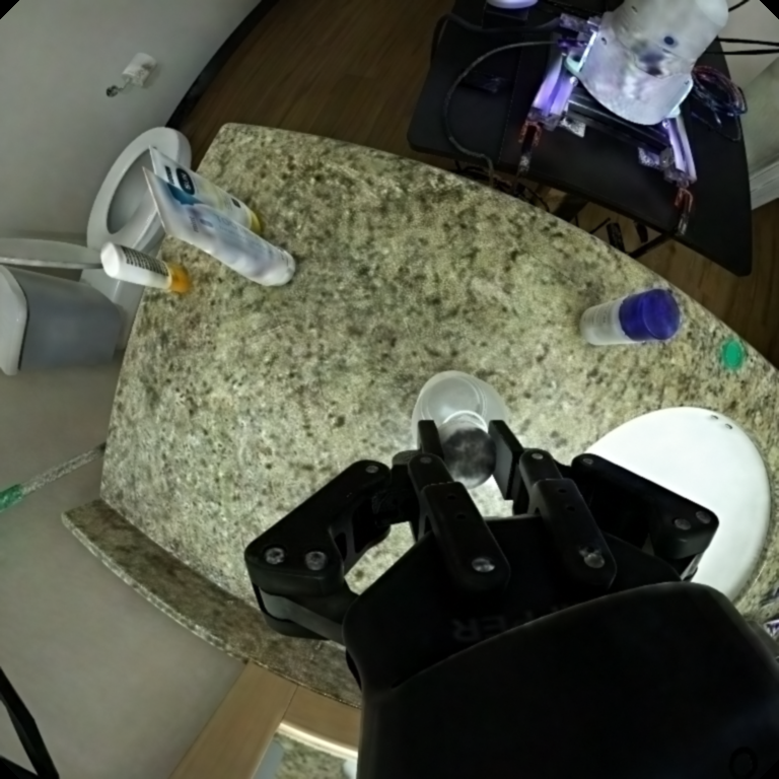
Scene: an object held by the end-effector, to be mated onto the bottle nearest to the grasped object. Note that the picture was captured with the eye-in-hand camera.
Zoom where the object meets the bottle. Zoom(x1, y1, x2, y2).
zoom(400, 400, 510, 510)
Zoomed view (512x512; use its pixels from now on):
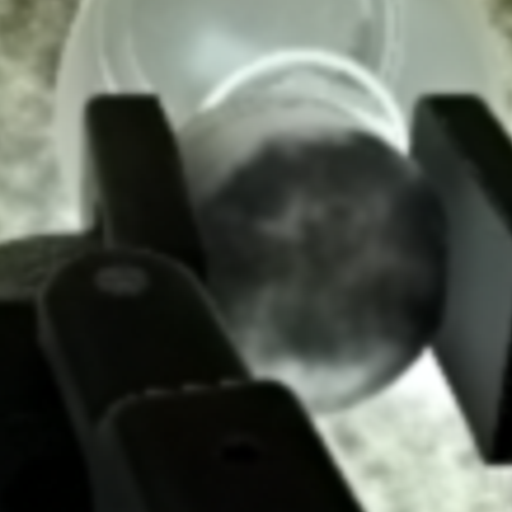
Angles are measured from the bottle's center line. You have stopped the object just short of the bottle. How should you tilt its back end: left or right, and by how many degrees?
Left, 7°
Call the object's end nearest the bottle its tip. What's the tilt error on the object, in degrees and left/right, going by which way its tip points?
7° left
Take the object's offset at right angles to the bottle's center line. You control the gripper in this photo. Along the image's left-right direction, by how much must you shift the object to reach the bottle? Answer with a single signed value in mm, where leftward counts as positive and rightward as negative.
-5.4 mm
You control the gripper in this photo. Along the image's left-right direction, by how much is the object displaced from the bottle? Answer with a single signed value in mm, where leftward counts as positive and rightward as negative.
+5.4 mm
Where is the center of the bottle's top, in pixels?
x=314, y=197
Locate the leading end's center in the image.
x=271, y=224
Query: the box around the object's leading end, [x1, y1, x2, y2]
[135, 89, 403, 354]
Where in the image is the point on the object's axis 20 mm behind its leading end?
x=309, y=274
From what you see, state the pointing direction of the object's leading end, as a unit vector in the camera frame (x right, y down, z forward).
[0.01, -0.08, 1.00]
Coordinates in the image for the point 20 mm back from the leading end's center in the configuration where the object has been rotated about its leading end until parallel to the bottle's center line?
x=284, y=272
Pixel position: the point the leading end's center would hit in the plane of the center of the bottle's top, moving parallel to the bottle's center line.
x=265, y=201
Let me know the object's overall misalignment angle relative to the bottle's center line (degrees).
7°
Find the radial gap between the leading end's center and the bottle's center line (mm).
5.4 mm
